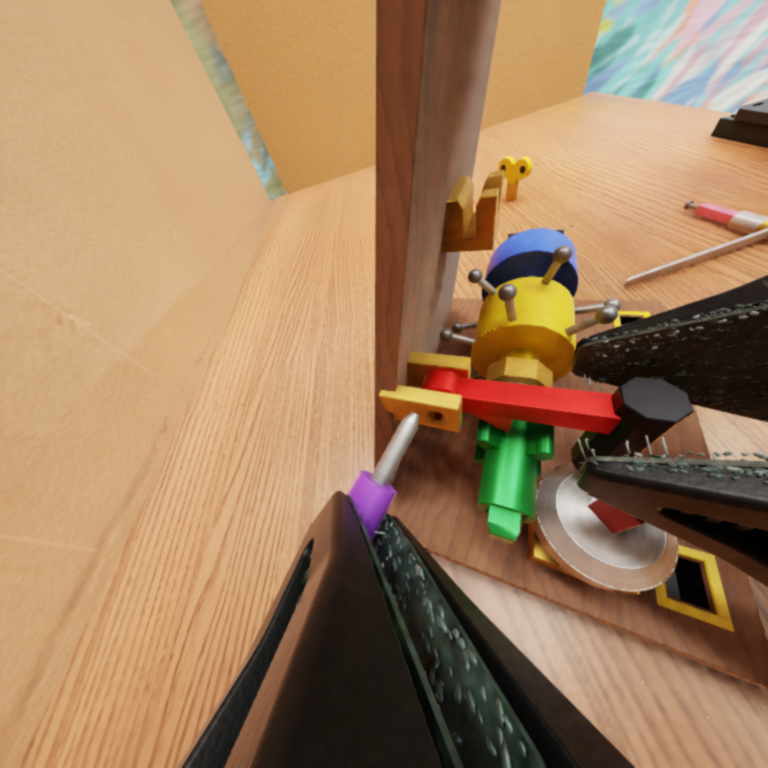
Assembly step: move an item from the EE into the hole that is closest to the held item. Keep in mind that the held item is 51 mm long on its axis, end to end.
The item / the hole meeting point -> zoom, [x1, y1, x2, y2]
[360, 370, 490, 500]
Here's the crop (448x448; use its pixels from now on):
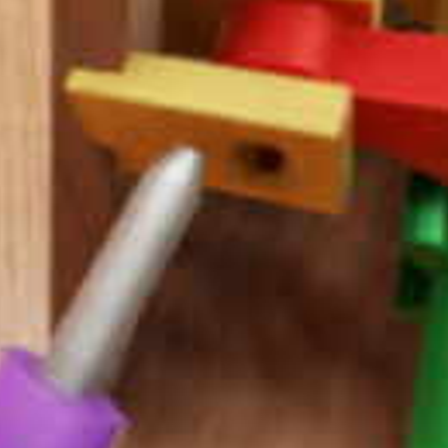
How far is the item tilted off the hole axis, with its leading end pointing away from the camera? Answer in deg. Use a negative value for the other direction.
-21
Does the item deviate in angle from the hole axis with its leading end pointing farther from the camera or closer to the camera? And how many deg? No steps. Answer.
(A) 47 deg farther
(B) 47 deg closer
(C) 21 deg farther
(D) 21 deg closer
D
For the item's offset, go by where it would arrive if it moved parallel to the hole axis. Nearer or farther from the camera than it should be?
nearer
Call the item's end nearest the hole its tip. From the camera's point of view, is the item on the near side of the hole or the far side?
The near side.
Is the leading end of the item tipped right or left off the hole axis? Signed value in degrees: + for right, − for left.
12
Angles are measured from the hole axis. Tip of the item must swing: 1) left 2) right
1
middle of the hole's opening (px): (260, 164)
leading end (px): (192, 150)
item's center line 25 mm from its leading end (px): (64, 383)
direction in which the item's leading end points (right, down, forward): [0.49, -0.86, 0.13]
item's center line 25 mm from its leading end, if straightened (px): (109, 405)
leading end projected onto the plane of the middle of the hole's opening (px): (200, 126)
